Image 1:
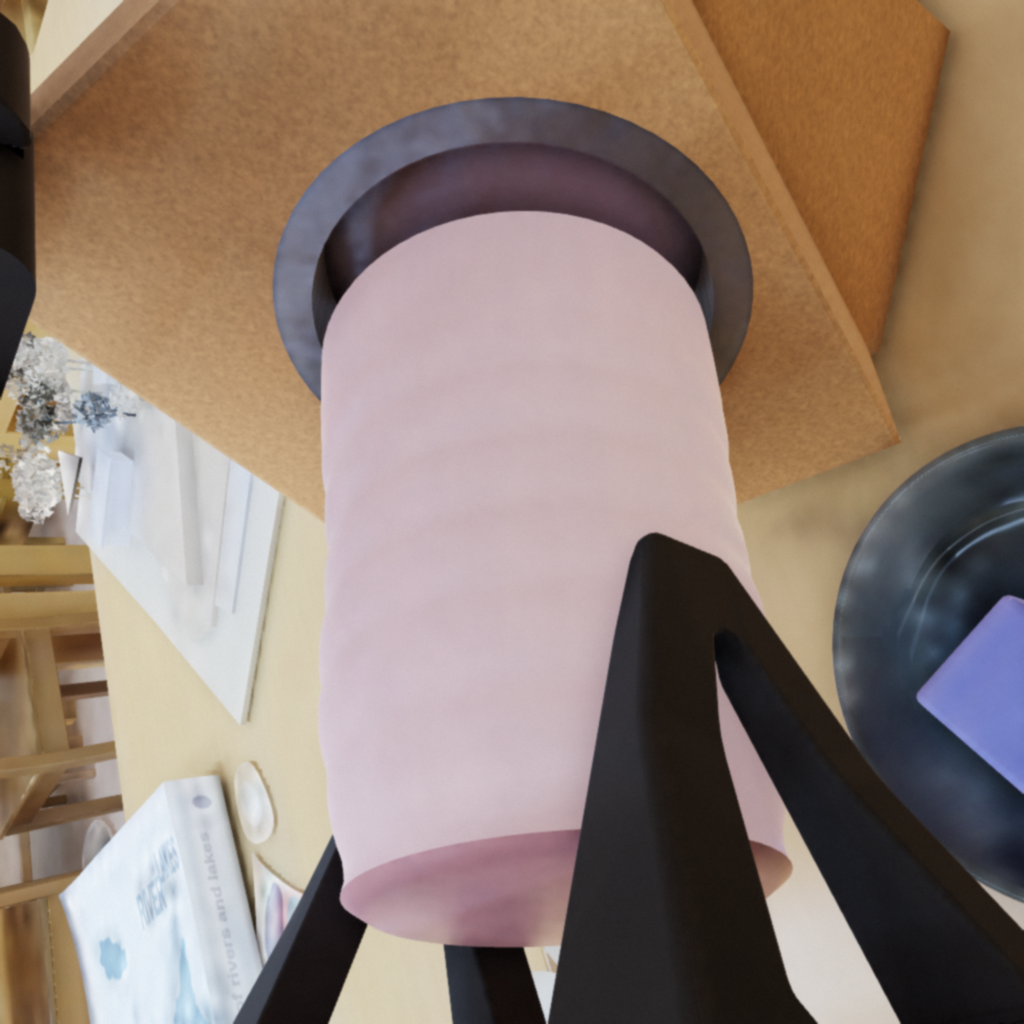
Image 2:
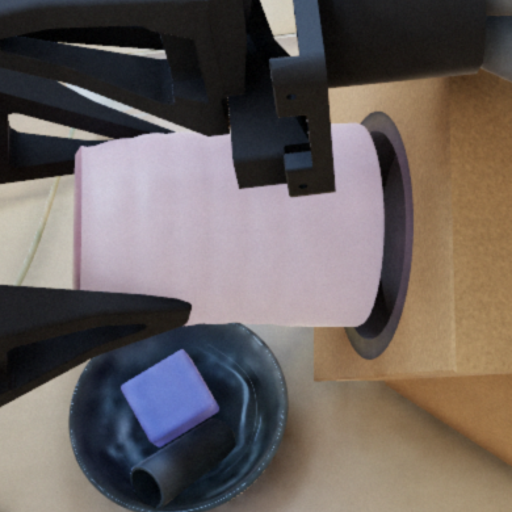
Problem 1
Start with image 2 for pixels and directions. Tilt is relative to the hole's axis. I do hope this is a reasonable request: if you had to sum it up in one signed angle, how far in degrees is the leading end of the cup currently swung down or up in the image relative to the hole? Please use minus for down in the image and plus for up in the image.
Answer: +2°
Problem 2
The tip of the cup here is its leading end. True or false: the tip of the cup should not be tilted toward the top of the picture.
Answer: True
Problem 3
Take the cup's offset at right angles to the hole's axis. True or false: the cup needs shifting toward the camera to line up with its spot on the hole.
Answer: True
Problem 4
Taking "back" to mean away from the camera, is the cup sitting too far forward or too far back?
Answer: too far back
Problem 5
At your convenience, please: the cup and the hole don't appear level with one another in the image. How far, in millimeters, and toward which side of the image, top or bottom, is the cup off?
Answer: Toward the top, 4 mm
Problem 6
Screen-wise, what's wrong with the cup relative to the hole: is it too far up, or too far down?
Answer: It's too far up on the screen.
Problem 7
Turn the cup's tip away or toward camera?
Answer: away
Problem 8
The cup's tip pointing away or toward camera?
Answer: toward
